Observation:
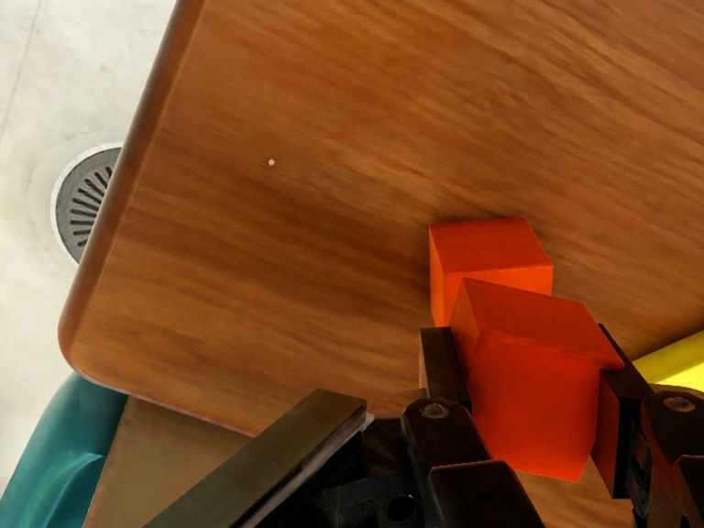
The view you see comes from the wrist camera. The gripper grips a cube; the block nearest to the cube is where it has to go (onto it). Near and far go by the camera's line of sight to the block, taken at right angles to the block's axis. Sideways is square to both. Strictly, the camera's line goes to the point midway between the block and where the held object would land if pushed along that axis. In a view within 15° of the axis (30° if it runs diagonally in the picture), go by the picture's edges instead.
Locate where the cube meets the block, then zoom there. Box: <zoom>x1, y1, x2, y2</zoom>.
<zoom>290, 150, 610, 470</zoom>
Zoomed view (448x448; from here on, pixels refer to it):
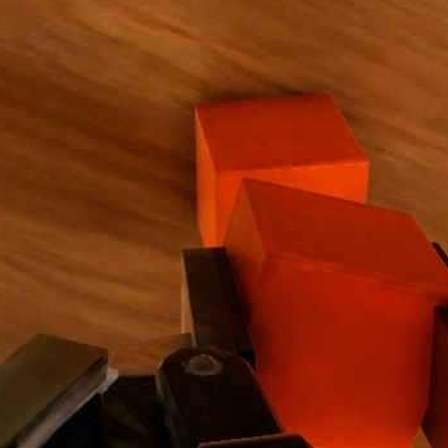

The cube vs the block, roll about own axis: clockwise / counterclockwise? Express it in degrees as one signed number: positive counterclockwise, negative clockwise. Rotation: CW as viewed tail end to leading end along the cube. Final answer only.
-16.7

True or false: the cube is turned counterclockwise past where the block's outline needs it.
False

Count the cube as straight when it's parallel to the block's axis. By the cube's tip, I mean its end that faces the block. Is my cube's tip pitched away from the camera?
Yes.

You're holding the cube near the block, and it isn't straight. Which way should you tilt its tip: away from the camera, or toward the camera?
toward

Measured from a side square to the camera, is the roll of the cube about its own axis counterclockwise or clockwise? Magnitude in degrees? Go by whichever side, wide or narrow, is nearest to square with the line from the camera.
Clockwise, 35.5 degrees

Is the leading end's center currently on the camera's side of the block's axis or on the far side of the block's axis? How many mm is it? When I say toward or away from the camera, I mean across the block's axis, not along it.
Camera's side, 8.2 mm

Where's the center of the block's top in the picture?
[290, 233]

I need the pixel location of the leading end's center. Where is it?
[302, 270]

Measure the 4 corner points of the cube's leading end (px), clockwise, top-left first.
[242, 175], [413, 213], [359, 360], [197, 325]

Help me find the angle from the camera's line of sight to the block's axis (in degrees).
35.6 degrees

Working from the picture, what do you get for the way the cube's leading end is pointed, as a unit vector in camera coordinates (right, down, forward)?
[0.03, -0.34, 0.94]

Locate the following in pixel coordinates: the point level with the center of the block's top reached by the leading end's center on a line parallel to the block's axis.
[275, 200]

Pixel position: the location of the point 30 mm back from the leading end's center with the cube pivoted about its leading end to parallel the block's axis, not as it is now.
[349, 391]
